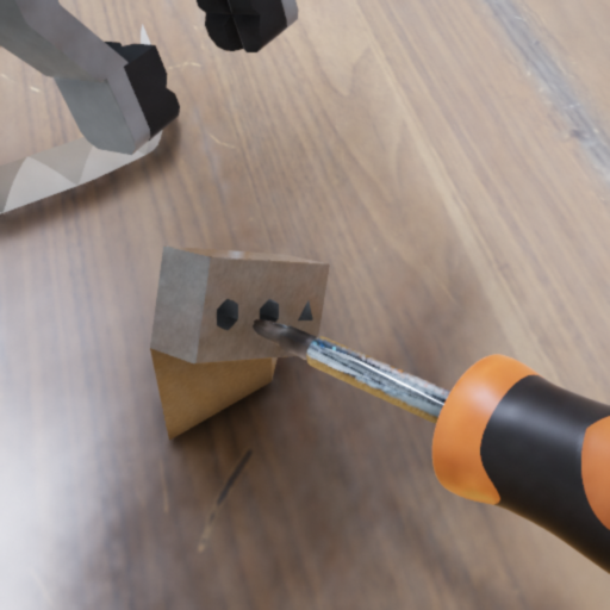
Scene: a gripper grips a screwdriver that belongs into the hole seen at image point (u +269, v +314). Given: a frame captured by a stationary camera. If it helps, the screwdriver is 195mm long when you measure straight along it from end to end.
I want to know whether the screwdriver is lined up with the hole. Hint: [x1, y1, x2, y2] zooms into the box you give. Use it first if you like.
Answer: [170, 210, 380, 420]
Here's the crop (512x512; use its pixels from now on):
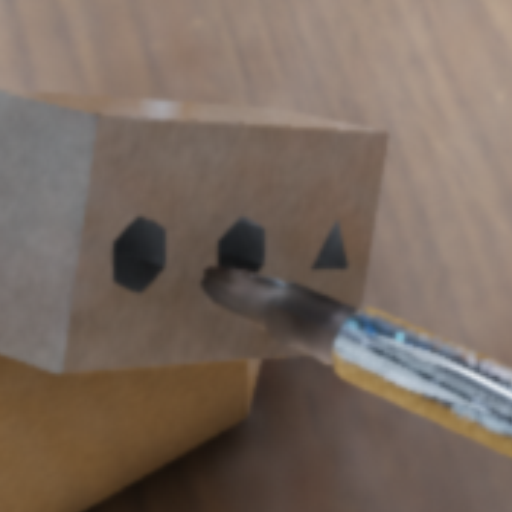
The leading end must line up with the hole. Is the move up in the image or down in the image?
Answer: Up
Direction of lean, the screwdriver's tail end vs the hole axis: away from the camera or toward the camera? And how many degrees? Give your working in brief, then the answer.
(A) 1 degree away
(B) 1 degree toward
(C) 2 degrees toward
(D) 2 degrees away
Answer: Leading end at (207, 276)
30 mm back along its center line: (396, 359)
If it were straight, that would be at (411, 336)
The difference has a component of 6.4 px toward the camera
At about 5.5 px/mm, that's 6.4 / 5.5 = 1.2 mm
Its tail end leans asin(1.2 / 30) = 2° that way, so its leading end points away from the camera
Answer: C
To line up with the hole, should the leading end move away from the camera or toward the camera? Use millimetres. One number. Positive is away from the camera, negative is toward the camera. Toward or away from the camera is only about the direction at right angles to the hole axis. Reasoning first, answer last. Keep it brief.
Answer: Leading end at (207, 276), hole at (241, 253)
Gap along the axis ≈ 4.3 mm
Pushed straight in, it lands at (181, 269)
Its miss has a component of 52.8 px toward the camera
Scale that way ≈ 5.59 px/mm
Offset = 52.8 / 5.59 = 9.4 mm
Answer: 9.4
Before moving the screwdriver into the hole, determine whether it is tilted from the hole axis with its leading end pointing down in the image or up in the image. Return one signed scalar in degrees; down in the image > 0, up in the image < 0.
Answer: -5
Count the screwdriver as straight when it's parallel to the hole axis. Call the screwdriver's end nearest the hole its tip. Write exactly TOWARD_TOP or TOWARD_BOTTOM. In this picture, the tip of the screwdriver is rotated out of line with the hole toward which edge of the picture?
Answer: TOWARD_TOP
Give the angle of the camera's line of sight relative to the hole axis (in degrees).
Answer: 49 degrees
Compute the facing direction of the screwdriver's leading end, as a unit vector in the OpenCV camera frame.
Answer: [-0.70, -0.28, 0.65]
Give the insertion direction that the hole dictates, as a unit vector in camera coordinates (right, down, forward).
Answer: [-0.76, -0.20, 0.62]
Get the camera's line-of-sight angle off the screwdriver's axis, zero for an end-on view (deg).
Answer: 47 degrees
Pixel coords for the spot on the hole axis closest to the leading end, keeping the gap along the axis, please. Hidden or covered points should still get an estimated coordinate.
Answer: (267, 260)
